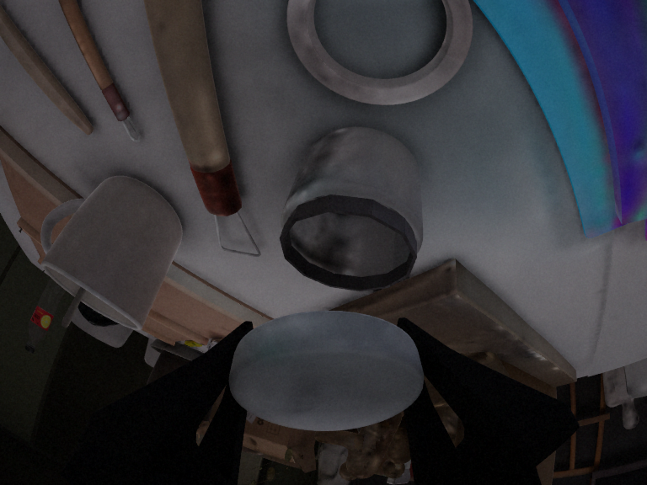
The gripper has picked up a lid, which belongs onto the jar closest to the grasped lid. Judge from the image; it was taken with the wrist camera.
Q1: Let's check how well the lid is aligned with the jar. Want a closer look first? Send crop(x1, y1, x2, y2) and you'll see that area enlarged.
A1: crop(180, 170, 480, 470)
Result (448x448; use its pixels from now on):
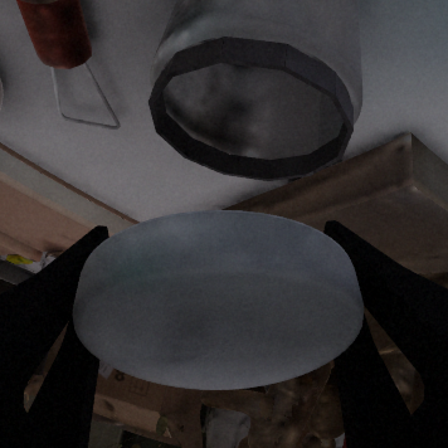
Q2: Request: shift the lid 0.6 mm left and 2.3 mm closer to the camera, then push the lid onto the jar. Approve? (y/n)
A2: No. Tilt the lid's tail end 10° left and 22° farther from the camera, pivoting on its leading end. Then make that move, and slide it straight on.
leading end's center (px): (218, 302)
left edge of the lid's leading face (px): (81, 290)
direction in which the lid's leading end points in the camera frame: [-0.01, -0.54, 0.84]
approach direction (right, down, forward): [0.19, -0.79, 0.59]
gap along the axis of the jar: 44.6 mm
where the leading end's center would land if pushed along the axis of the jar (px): (249, 136)
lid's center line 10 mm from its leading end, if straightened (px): (209, 345)
